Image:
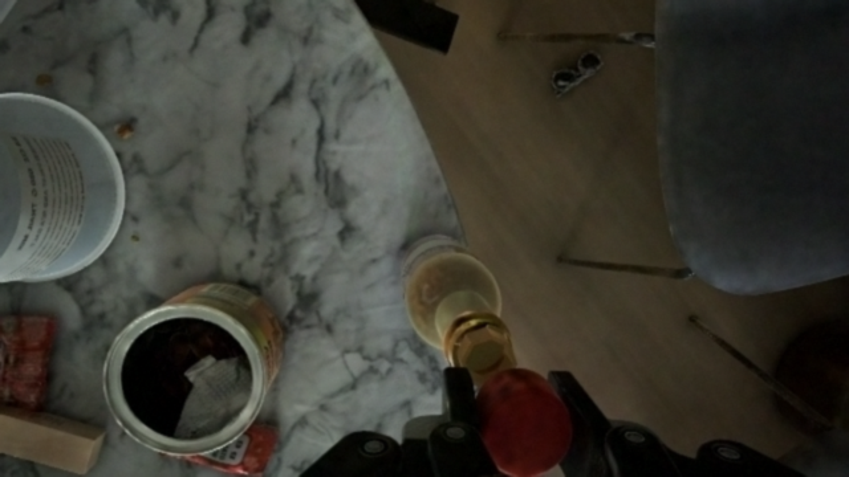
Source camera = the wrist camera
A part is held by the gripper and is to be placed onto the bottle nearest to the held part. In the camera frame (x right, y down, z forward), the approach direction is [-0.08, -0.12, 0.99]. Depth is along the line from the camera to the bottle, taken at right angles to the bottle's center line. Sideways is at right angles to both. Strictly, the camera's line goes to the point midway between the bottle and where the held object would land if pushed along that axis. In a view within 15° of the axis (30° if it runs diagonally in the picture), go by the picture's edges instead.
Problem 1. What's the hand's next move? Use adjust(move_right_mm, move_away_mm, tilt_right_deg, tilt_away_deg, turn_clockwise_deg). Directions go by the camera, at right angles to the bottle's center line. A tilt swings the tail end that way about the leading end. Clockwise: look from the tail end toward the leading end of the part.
adjust(0.1, -1.8, 1, -1, 0)
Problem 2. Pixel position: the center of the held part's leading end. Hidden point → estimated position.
(515, 409)
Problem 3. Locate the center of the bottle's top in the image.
(489, 363)
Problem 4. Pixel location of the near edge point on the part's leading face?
(494, 373)
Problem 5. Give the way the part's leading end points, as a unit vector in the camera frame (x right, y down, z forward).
[-0.07, -0.14, 0.99]
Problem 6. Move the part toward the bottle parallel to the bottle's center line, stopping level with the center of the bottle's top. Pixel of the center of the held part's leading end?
(491, 367)
